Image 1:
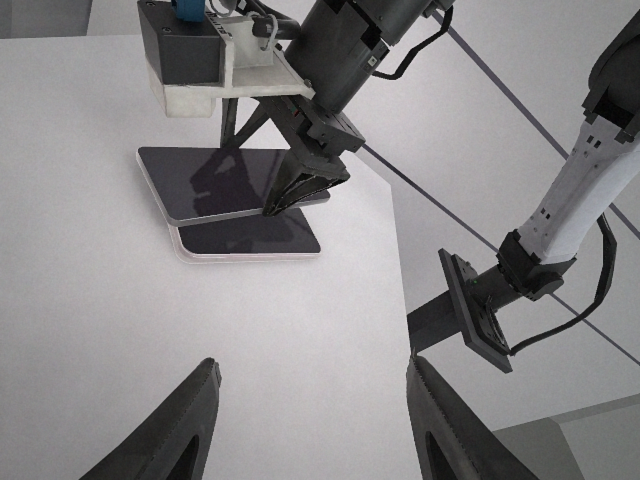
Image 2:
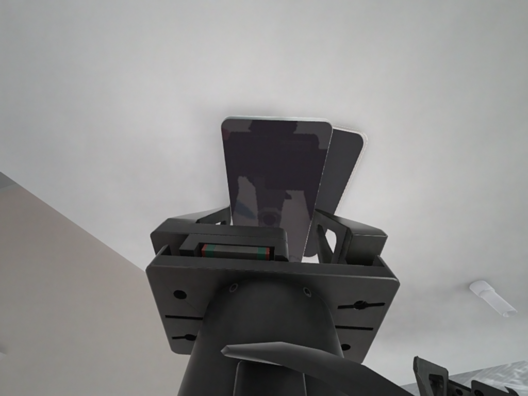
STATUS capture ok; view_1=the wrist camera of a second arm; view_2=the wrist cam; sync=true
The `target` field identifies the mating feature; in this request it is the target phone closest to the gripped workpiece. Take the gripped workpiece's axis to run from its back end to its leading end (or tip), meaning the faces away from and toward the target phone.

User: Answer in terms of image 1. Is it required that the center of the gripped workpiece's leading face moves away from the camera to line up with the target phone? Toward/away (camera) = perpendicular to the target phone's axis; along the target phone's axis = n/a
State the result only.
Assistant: no
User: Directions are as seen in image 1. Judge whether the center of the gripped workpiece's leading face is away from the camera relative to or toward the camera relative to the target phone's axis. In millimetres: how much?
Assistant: away, 20.2 mm
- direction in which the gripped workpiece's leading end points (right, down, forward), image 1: [-0.49, 0.57, 0.66]
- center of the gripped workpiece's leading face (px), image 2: (271,209)
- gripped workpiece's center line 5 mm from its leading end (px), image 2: (271,213)
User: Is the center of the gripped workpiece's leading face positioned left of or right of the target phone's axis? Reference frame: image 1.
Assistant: left
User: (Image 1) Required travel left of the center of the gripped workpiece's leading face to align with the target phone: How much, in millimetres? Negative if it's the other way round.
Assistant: -26.7
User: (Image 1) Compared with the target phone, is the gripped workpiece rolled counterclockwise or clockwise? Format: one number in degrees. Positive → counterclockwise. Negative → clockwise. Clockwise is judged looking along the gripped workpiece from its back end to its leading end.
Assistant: 9
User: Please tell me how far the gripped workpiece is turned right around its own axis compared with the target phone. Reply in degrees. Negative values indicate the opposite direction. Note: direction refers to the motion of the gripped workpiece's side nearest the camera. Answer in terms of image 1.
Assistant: 9
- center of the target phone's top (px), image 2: (304,201)
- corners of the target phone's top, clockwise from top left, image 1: (163,181), (298,202), (324,253), (184,255)
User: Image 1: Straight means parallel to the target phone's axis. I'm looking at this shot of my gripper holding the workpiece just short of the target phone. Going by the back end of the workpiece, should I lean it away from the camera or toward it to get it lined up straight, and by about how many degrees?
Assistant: Away from the camera, 7°
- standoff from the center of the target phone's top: 17.7 mm
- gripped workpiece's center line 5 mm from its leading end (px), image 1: (249,179)
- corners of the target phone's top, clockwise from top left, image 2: (286,118), (369,135), (315,258), (257,249)
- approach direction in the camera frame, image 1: [-0.60, 0.60, 0.53]
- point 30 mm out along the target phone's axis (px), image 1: (272,201)
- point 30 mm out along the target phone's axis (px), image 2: (309,217)
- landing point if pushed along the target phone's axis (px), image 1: (239,195)
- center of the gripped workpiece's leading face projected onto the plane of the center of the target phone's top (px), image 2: (271,201)
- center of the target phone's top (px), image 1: (255,222)
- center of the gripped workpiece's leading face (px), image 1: (247,182)
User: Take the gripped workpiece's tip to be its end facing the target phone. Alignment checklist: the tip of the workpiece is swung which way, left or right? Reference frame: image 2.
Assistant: right
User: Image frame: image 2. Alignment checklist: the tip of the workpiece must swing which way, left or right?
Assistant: left
